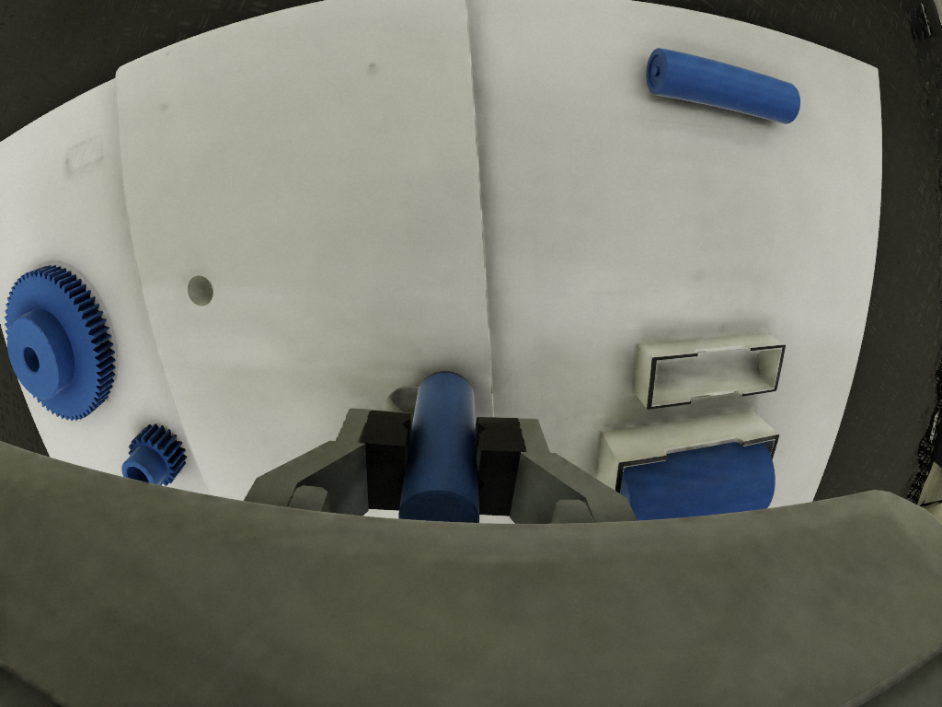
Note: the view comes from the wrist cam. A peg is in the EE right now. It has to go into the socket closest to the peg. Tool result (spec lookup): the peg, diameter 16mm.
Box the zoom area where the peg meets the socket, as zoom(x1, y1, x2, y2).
zoom(320, 330, 570, 580)
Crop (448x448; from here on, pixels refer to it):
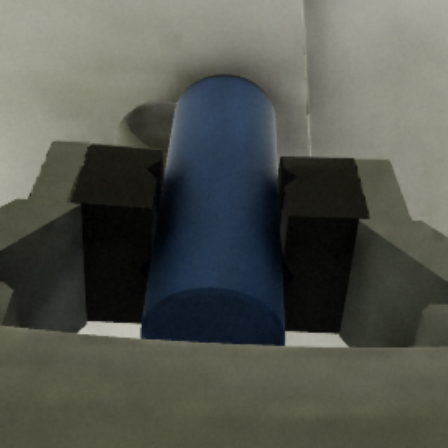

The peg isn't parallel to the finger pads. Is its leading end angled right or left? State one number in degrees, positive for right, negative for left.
+1

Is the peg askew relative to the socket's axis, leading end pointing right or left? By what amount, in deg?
Right, 1°

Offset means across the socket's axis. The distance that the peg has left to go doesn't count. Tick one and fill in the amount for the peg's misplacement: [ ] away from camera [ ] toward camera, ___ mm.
Toward camera, 7.3 mm

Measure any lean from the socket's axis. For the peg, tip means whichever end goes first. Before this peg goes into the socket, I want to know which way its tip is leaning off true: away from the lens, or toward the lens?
Toward the lens

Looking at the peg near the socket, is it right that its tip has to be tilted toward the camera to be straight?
No

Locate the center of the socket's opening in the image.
(164, 147)

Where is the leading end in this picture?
(224, 117)

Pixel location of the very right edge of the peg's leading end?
(274, 121)

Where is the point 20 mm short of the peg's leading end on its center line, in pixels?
(220, 191)

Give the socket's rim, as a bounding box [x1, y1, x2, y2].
[114, 101, 216, 190]

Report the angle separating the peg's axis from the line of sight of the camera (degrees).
31°

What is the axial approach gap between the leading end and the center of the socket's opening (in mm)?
1.5 mm

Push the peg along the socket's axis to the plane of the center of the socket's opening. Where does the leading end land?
(224, 112)
